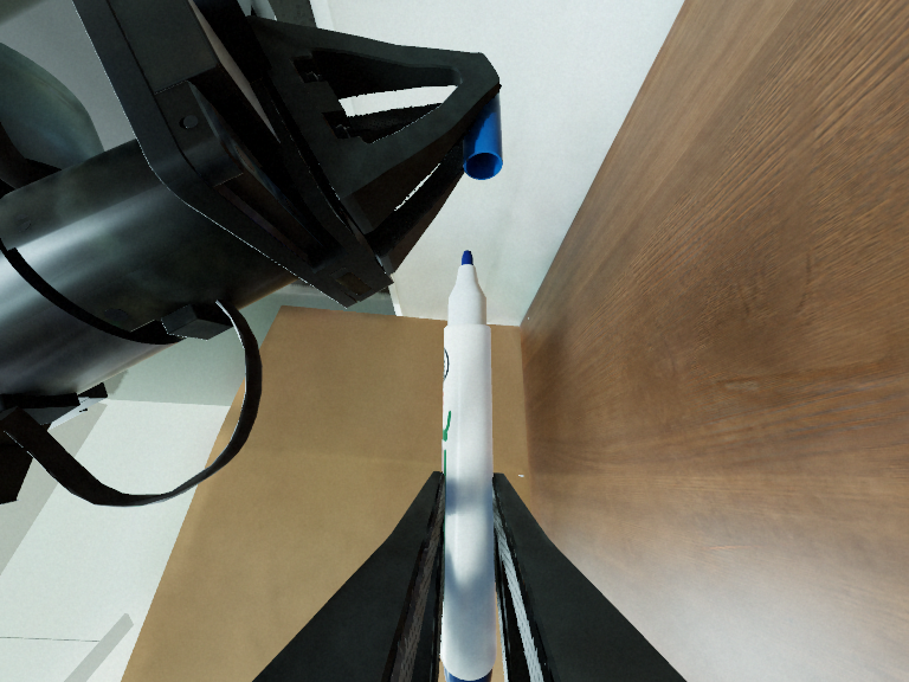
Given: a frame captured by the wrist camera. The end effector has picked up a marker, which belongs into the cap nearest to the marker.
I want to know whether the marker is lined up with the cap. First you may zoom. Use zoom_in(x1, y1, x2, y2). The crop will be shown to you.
zoom_in(290, 60, 600, 370)
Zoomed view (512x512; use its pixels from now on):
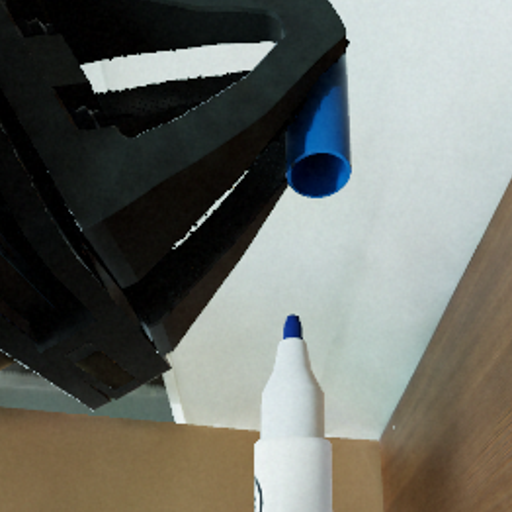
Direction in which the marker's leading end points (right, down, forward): [0.01, -0.99, 0.14]
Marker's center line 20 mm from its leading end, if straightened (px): [293, 407]
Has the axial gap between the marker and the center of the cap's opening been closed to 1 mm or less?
No
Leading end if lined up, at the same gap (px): [322, 329]
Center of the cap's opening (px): [318, 175]
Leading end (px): [292, 314]
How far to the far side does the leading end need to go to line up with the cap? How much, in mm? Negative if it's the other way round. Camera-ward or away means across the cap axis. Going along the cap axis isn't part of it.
8.1
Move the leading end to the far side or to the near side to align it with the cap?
Far side
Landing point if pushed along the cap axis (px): [290, 150]
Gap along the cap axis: 38.2 mm
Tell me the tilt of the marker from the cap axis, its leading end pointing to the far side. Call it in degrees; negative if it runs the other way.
0
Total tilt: 1 degree
